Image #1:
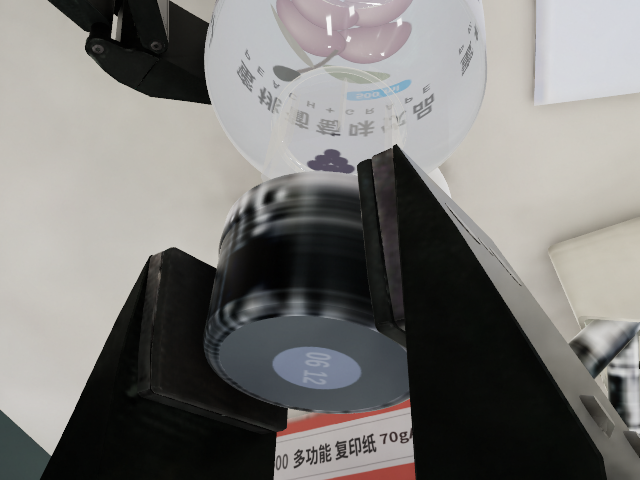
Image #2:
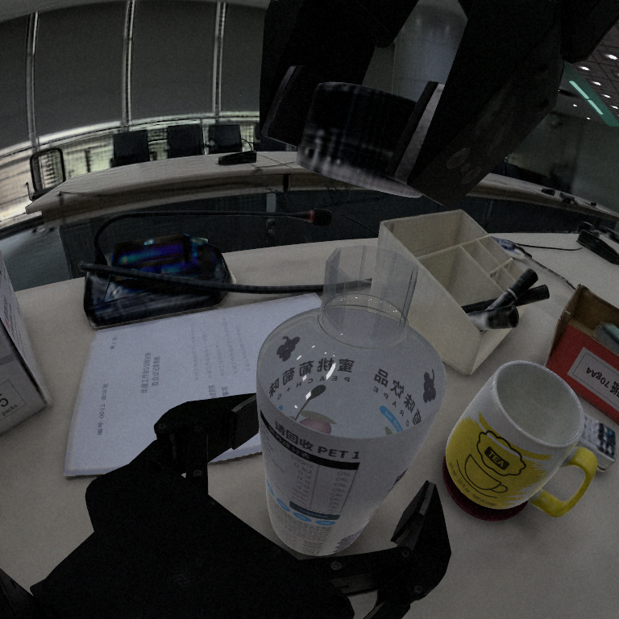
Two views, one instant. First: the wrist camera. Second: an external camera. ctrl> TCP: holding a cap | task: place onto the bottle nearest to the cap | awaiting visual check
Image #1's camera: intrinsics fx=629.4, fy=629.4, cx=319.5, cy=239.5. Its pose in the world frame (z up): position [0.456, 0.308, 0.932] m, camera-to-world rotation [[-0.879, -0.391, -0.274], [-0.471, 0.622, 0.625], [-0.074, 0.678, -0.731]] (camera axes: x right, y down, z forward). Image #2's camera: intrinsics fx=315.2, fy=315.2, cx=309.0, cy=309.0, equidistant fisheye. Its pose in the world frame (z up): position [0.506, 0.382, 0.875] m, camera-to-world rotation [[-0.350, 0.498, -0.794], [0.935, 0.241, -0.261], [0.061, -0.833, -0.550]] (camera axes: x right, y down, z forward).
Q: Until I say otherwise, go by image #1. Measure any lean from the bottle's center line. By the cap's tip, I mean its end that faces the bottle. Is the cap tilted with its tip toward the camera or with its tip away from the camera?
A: It's tilted 8° with its tip toward the camera.
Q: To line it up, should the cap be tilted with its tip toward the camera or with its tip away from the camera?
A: Tilt it 8° with its tip away from the camera.
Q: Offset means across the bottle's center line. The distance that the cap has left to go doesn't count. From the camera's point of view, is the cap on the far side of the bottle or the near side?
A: The near side
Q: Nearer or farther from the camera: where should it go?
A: farther
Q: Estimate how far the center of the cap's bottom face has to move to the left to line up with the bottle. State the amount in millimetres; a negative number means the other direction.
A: 0.4
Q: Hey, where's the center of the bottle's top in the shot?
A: [332, 185]
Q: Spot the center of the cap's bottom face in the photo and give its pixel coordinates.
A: [329, 246]
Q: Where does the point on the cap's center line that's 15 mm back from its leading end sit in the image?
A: [319, 333]
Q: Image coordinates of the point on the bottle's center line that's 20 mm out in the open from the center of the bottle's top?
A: [325, 262]
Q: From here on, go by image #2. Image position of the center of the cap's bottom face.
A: [359, 176]
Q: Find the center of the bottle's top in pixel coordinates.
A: [373, 263]
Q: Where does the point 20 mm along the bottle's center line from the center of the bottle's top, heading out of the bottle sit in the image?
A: [385, 191]
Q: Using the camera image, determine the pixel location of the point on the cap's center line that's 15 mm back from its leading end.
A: [374, 118]
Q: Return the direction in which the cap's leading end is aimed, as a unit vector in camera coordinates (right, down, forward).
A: [-0.21, 0.81, 0.55]
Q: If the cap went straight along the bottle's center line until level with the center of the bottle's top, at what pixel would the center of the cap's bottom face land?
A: [349, 261]
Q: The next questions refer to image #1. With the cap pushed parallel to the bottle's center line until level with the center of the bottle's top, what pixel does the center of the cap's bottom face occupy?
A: [338, 155]
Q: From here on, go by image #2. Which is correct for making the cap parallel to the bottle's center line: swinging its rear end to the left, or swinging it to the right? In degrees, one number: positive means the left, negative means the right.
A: 8
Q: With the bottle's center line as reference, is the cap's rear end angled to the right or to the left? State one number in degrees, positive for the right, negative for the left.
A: 8
